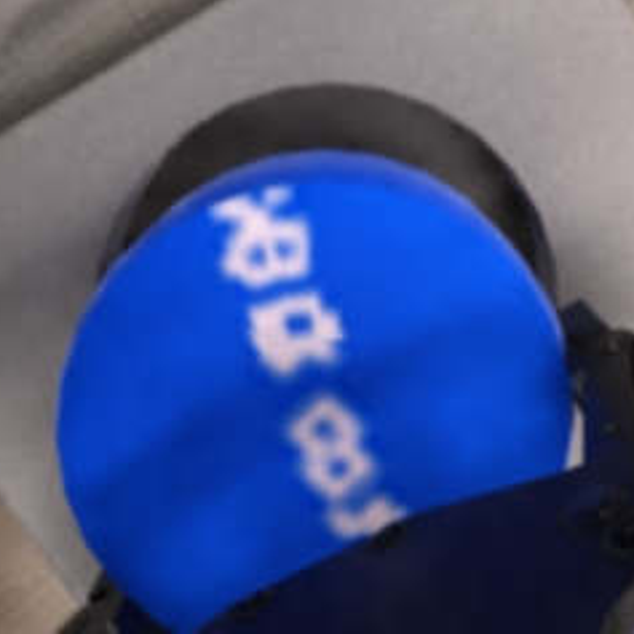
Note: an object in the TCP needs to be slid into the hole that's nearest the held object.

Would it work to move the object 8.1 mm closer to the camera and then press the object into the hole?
Not yet. Tilt the object's back end 2° closer to the camera, pivoting on its leading end. Then make that move, and guide it straight in.
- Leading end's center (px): (324, 367)
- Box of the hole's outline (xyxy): [94, 84, 557, 537]
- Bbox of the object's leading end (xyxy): [98, 150, 541, 573]
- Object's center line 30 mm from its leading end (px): (320, 448)
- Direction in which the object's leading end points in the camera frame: [-0.08, -0.12, 0.99]
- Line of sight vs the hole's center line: 16°
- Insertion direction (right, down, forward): [-0.09, -0.08, 0.99]
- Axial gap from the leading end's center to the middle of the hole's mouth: 2.5 mm
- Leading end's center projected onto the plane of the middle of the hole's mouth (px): (324, 362)
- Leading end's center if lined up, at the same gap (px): (330, 319)
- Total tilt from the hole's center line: 2°
